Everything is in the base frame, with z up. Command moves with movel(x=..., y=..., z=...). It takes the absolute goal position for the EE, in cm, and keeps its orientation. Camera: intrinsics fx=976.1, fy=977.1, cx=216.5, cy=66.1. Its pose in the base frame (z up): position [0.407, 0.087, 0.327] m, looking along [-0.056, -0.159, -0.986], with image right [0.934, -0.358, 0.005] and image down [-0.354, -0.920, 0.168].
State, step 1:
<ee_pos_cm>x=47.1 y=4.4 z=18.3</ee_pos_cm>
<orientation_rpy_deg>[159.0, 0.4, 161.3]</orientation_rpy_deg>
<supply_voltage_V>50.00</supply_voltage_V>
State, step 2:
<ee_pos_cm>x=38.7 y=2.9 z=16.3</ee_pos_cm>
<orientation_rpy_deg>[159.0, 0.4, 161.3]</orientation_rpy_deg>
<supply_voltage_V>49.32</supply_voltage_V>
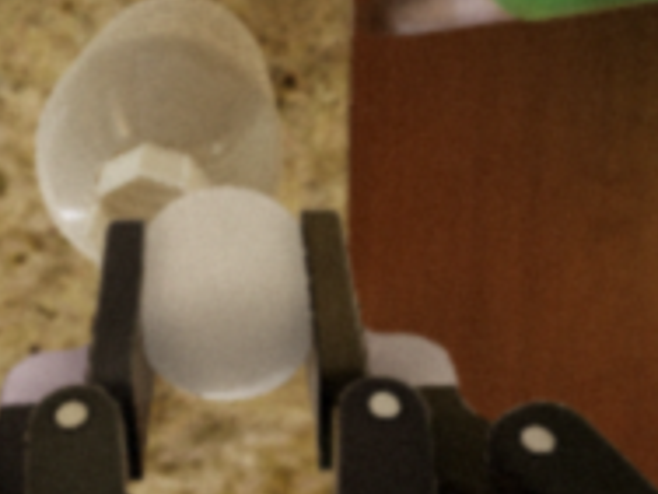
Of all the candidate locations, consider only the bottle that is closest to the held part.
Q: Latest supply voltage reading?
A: 49.32 V
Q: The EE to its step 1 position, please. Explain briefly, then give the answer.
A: Now at x=38.7 y=2.9 z=16.3
Move by x=8.4 y=1.5 z=2.0
x: 38.7 + 8.4 = 47.1
y: 2.9 + 1.5 = 4.4
z: 16.3 + 2.0 = 18.3
So: movel(x=47.1, y=4.4, z=18.3)
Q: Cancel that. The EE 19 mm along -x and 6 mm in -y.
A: movel(x=36.8, y=2.3, z=16.3)
